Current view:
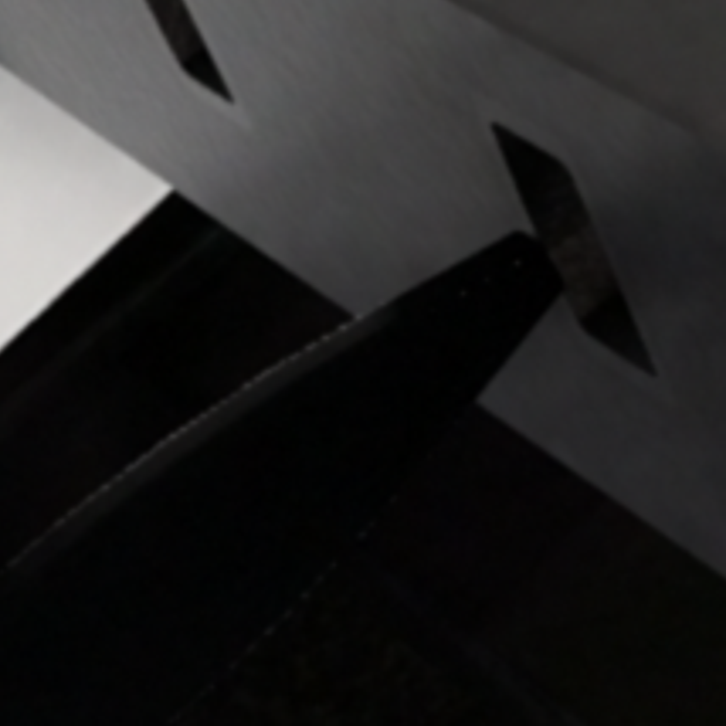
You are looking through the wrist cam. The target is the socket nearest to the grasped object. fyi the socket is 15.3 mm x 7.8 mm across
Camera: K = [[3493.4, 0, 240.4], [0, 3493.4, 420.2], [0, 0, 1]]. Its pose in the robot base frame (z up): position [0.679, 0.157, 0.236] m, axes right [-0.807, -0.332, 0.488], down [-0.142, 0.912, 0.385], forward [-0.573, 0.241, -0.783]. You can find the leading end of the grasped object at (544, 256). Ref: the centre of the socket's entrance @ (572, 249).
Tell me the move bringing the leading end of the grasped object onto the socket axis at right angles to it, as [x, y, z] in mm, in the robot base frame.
[-0.2, 0.2, 0.6]
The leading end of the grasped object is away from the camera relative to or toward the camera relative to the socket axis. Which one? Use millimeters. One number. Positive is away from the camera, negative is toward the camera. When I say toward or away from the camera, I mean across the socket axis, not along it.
0.3
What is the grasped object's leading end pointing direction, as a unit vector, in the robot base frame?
[-0.61, -0.80, -0.01]
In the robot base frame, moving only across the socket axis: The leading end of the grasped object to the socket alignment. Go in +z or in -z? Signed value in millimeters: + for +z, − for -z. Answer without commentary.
0.6
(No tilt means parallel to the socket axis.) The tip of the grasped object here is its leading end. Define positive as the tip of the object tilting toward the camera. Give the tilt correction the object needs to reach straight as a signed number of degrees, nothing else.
-2
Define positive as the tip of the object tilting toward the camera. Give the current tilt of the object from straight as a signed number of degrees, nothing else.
2
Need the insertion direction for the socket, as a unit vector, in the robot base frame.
[-0.67, -0.75, 0.00]
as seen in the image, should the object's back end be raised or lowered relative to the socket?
it should be raised.
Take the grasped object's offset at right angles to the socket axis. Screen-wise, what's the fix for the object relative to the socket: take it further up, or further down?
Take it further down on the screen.
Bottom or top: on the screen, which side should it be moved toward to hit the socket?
bottom
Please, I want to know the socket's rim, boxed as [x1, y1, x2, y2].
[482, 114, 661, 382]
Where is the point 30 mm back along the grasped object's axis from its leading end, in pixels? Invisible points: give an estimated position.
(113, 630)
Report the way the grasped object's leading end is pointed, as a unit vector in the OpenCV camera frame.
[0.75, -0.64, 0.17]
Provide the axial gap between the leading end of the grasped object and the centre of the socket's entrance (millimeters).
1.4 mm
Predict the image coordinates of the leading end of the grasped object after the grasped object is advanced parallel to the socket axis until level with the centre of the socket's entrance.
(564, 241)
